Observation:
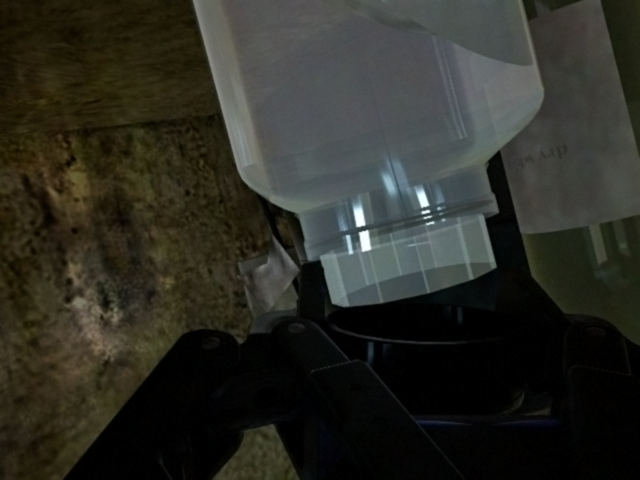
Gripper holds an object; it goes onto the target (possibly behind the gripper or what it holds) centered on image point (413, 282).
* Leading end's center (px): [420, 319]
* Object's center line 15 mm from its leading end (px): [420, 372]
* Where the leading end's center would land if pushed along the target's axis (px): [411, 286]
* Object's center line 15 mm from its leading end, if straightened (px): [433, 371]
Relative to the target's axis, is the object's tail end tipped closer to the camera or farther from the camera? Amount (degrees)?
0 deg
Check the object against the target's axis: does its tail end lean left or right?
Left
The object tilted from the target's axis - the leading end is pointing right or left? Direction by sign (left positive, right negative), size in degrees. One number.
-14
